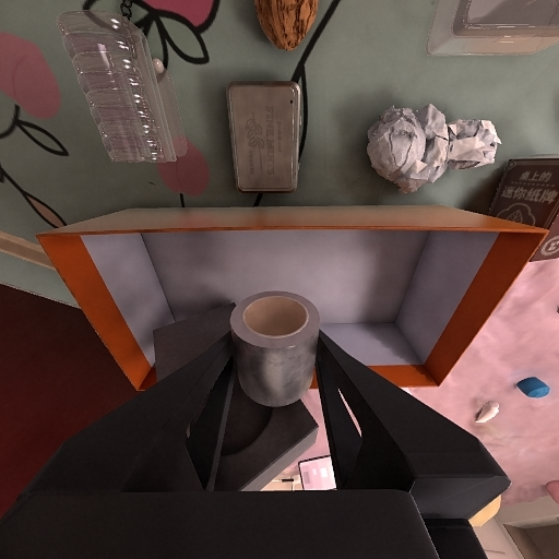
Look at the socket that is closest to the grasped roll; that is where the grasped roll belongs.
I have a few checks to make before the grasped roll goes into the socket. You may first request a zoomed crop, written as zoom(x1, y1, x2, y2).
zoom(130, 279, 410, 559)
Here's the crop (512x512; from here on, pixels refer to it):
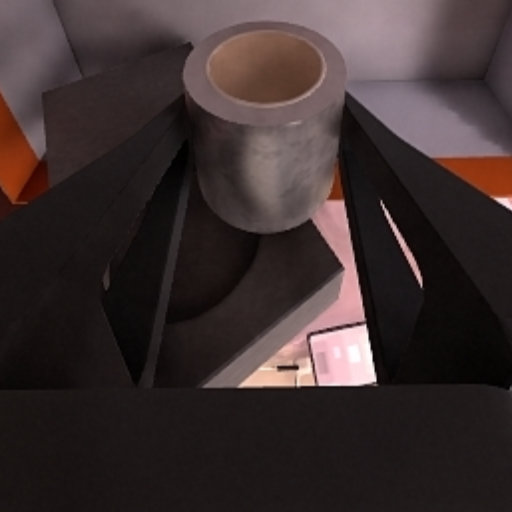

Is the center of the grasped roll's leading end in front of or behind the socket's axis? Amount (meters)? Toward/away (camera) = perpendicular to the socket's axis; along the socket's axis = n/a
behind, 0.0062 m

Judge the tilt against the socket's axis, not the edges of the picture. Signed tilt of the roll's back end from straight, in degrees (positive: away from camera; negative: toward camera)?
+3.0°

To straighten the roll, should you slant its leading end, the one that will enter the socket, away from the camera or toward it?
away

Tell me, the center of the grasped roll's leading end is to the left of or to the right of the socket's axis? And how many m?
right, 0.0289 m

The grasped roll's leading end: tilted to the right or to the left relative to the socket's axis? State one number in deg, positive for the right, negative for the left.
-0.7
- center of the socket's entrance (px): (184, 220)
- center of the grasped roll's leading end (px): (266, 163)
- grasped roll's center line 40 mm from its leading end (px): (265, 70)
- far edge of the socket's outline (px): (183, 151)
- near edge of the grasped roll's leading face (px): (283, 233)
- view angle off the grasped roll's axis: 36.9 degrees
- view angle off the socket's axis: 29.2 degrees
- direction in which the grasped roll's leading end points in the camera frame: [0.00, 0.88, 0.47]
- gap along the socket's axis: 0.0114 m
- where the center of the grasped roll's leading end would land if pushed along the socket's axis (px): (266, 183)
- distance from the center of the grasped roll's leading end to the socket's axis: 0.0295 m
